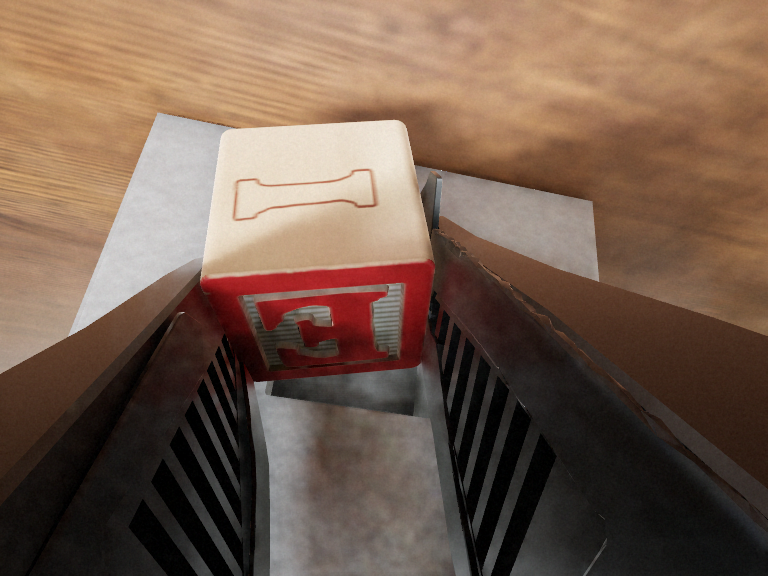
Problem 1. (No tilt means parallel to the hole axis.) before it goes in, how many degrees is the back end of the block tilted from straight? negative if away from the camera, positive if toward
-9.6°
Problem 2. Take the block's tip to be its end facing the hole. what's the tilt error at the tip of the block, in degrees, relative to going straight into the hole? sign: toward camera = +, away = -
+9.6°
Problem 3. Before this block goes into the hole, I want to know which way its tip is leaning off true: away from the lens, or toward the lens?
Toward the lens
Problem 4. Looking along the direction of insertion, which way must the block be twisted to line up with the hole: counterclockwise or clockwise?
clockwise
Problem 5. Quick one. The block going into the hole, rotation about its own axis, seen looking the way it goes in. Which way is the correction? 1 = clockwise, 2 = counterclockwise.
1
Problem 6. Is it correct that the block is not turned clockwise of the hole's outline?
Yes
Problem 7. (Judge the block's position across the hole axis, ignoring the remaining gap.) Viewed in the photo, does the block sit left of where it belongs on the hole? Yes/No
Yes
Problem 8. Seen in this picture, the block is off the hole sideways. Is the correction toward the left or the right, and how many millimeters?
Toward the right, 7 mm
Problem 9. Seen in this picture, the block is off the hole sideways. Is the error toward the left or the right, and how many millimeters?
Toward the left, 7 mm
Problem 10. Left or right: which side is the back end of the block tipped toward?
Left
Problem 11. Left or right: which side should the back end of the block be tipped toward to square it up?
Right
